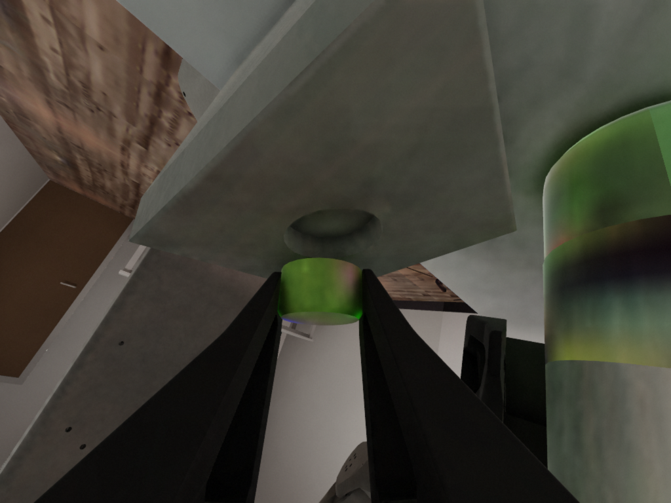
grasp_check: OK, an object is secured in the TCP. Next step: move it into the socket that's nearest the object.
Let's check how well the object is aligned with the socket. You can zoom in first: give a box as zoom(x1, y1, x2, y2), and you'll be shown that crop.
zoom(210, 140, 400, 330)
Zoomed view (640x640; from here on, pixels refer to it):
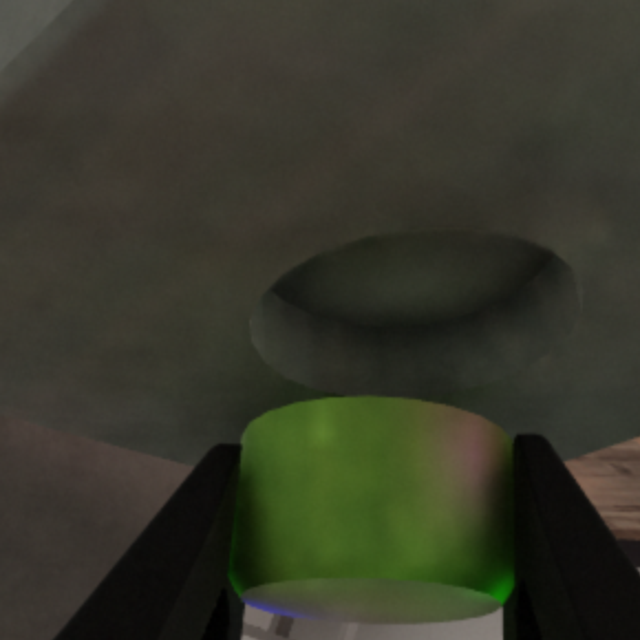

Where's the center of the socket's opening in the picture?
(418, 328)

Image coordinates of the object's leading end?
(378, 450)

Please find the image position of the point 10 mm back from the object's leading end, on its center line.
(374, 537)

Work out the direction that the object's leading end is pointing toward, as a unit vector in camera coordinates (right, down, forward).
[0.02, -0.91, 0.42]

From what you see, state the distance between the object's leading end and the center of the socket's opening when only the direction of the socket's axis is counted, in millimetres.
8

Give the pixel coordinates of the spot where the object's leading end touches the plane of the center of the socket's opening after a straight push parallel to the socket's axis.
(372, 383)

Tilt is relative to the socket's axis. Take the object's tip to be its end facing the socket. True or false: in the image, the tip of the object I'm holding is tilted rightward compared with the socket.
True

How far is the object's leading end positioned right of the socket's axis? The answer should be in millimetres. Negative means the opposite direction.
-6

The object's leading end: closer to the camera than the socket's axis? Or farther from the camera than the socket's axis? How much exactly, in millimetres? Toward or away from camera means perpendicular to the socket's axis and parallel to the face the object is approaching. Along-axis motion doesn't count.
12 mm farther

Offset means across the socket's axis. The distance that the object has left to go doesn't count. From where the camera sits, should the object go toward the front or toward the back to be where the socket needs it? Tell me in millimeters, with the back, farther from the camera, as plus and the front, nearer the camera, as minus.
-12 mm
